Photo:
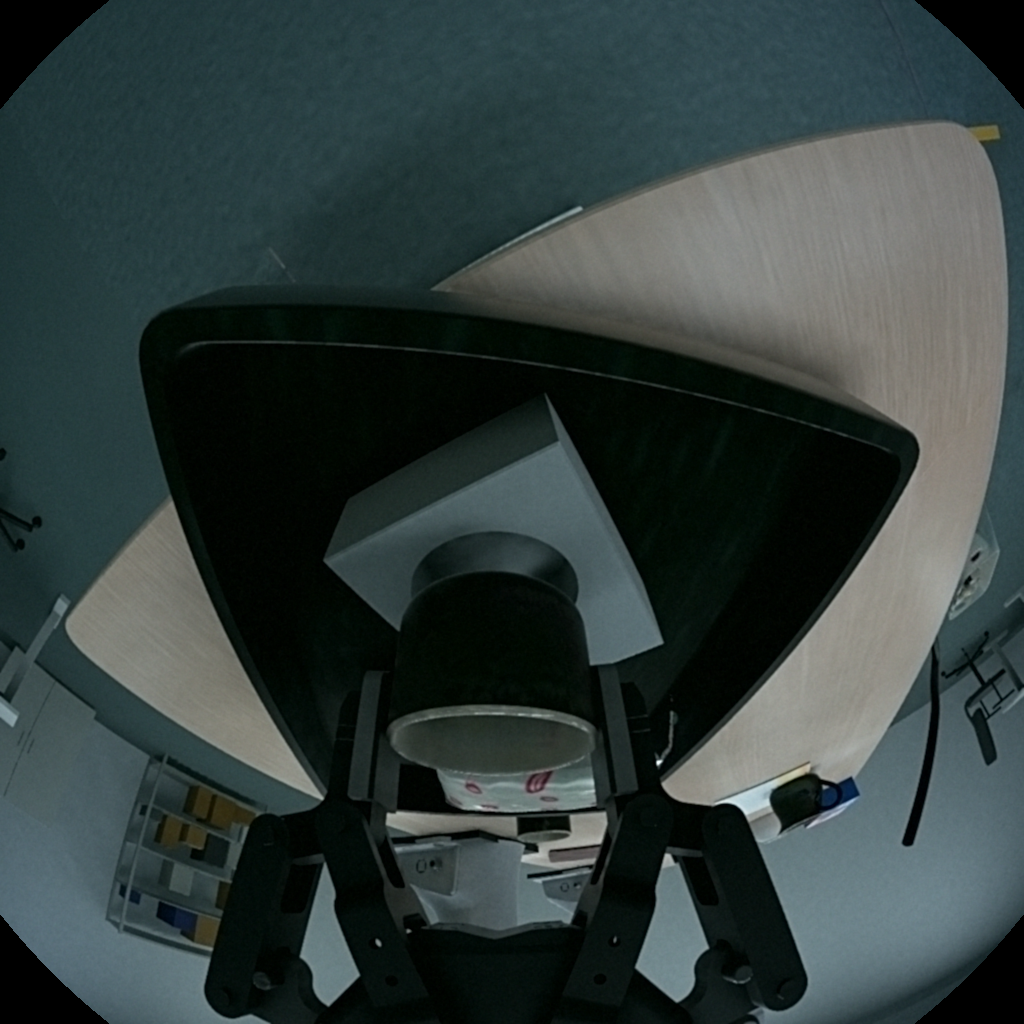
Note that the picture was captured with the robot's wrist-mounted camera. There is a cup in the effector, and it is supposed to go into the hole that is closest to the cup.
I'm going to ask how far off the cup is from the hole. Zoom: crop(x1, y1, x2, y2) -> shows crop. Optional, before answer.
crop(310, 450, 680, 820)
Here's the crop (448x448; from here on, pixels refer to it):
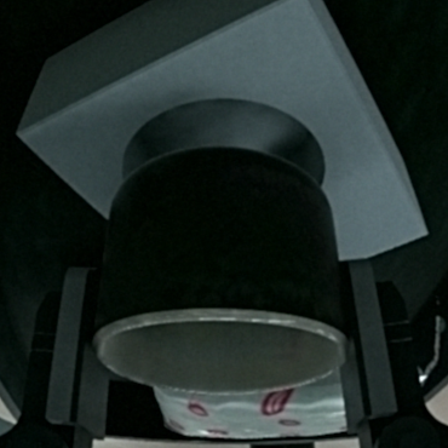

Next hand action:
Swing the cup's back end 5° closer to the camera, pivoting on its leading end. Shift the cup 0.8 mm right and 2.9 mm farther from the camera. Then slide it straight in.

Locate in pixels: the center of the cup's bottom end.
x=221, y=204

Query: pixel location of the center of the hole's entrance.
x=223, y=178

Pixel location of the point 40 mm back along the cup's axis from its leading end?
x=219, y=348

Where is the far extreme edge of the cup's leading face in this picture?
x=223, y=252

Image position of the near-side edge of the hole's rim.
x=222, y=98

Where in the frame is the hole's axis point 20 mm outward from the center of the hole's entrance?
x=225, y=234

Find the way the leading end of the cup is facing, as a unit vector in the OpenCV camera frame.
[-0.01, -0.67, 0.74]

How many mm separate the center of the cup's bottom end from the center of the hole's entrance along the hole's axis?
12.2 mm

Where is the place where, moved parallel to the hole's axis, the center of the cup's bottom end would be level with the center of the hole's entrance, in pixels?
x=220, y=171
